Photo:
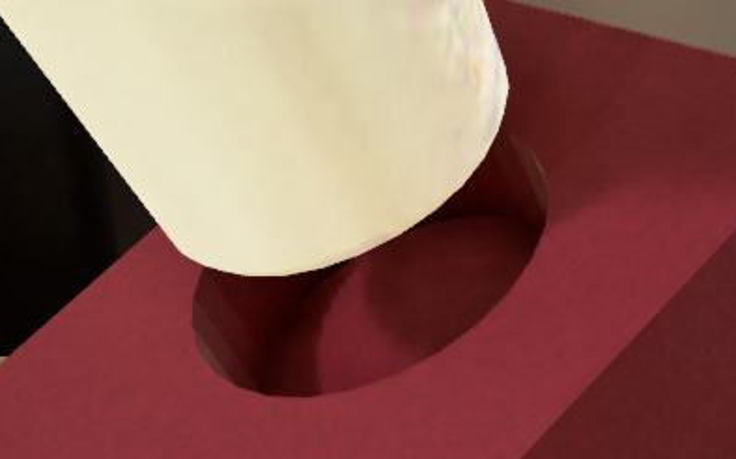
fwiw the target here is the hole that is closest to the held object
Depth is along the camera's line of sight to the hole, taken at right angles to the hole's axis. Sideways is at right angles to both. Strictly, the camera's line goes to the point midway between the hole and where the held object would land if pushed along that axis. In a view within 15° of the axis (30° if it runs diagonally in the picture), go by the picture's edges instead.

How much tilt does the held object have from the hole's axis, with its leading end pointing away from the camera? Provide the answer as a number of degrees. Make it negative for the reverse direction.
-2
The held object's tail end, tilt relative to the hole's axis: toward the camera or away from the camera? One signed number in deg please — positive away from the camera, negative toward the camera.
+2
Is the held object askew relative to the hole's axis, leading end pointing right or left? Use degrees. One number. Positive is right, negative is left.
-1
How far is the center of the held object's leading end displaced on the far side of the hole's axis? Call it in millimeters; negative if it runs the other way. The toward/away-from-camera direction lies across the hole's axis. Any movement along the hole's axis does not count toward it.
+8.8
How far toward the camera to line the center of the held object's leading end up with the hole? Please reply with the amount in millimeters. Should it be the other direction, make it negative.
+8.8
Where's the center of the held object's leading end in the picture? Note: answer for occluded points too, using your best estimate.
[340, 155]
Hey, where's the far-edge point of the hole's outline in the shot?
[314, 156]
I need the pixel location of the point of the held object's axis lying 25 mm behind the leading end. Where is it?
[264, 15]
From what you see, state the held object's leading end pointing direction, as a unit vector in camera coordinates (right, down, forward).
[0.35, 0.67, 0.66]
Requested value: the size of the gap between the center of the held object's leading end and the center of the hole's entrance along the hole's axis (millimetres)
10.4 mm
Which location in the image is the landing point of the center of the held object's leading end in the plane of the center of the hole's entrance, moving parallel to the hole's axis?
[368, 206]
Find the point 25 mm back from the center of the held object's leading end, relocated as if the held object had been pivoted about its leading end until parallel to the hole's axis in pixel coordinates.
[263, 19]
